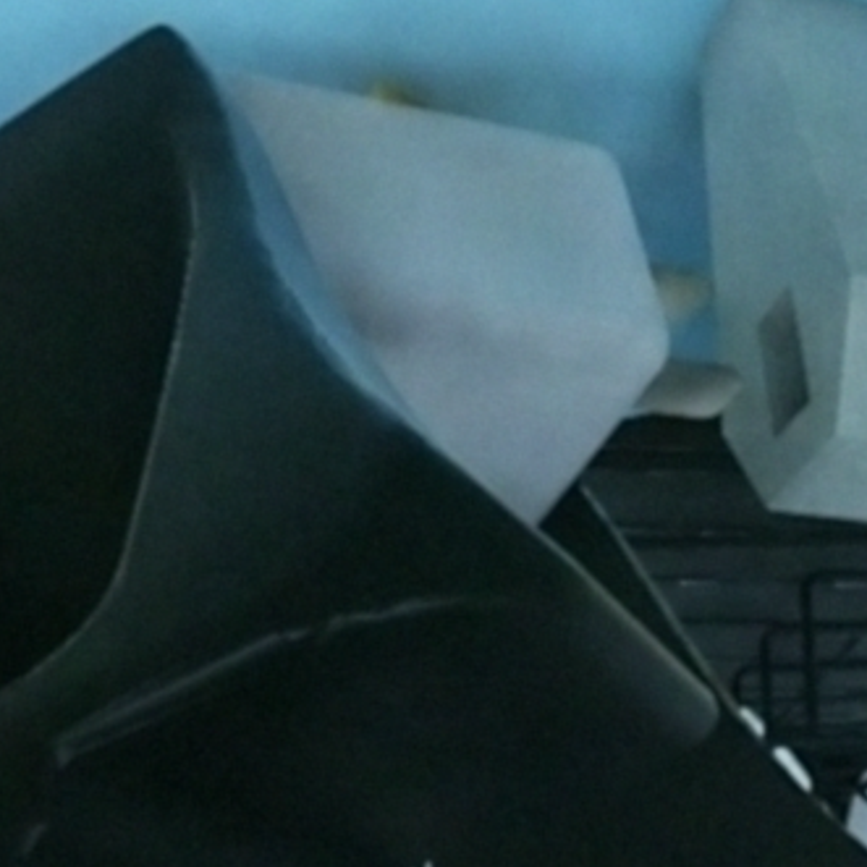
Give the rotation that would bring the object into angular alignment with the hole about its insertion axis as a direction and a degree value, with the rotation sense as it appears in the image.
clockwise 6 deg
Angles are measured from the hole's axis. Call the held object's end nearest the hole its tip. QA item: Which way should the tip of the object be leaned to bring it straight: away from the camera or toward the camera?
The tip should be leaned 9° toward the camera.
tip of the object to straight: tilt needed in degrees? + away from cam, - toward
-9°
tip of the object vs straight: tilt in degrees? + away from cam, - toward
+9°
